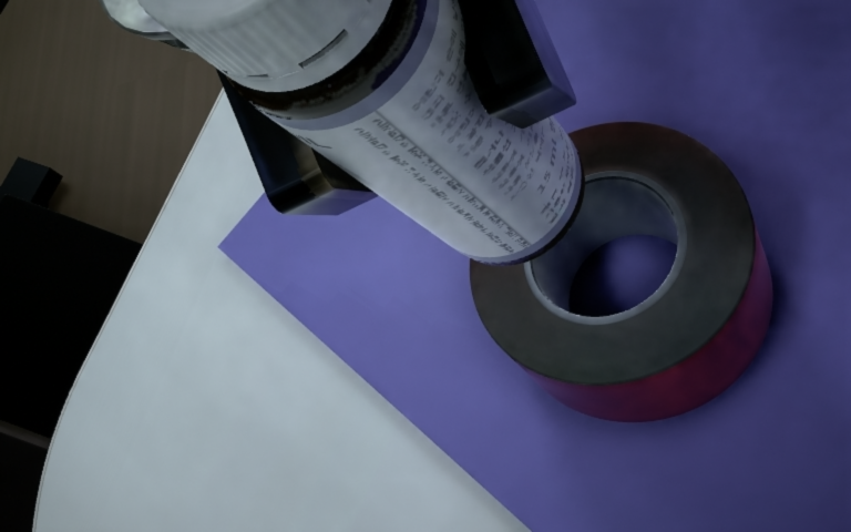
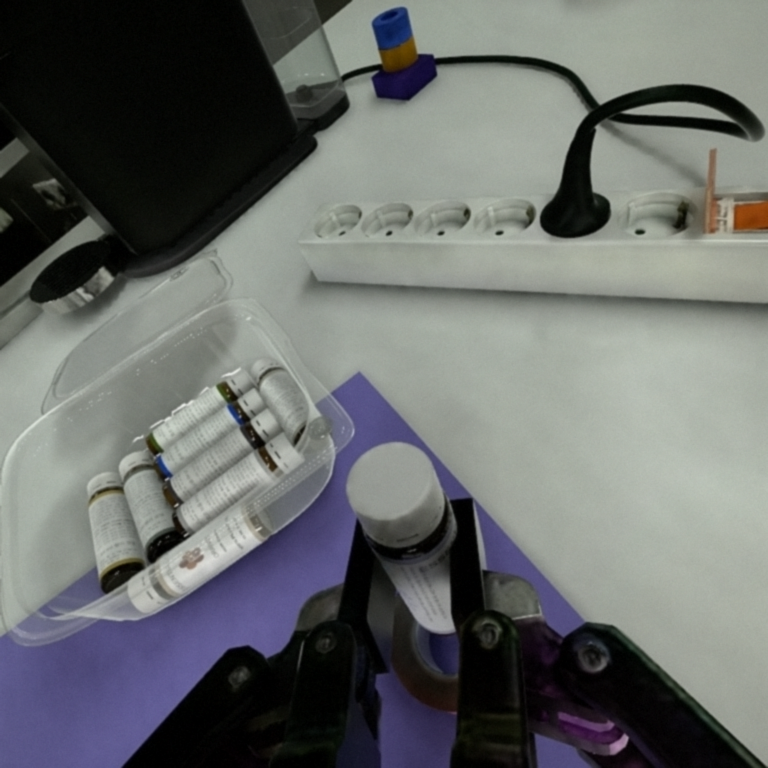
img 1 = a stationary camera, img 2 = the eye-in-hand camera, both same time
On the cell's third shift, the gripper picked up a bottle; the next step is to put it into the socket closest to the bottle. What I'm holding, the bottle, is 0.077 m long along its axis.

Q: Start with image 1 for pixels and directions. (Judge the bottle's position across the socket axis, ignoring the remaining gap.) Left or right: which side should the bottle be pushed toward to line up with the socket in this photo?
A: right
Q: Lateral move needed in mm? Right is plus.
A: 5 mm
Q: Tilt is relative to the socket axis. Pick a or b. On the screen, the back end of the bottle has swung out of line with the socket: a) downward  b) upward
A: a
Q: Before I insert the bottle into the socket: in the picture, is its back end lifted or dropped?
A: Dropped
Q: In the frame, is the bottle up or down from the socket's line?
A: It's down from the line in the frame.
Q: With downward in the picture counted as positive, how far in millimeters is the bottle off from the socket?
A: +6 mm
